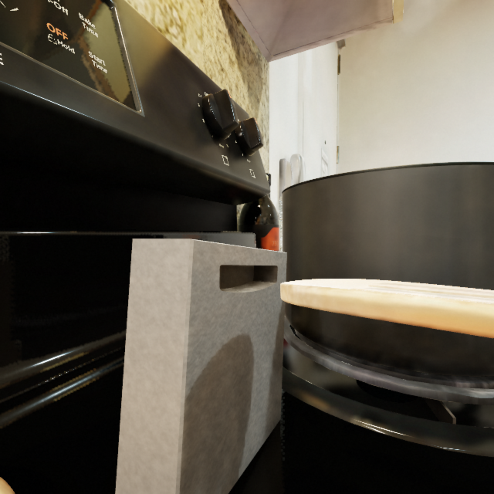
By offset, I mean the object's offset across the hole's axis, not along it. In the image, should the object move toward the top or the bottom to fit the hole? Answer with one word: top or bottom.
top
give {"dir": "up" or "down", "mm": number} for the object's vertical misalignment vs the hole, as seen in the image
{"dir": "down", "mm": 2.8}
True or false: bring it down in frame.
False
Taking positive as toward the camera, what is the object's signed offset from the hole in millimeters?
+2.0 mm
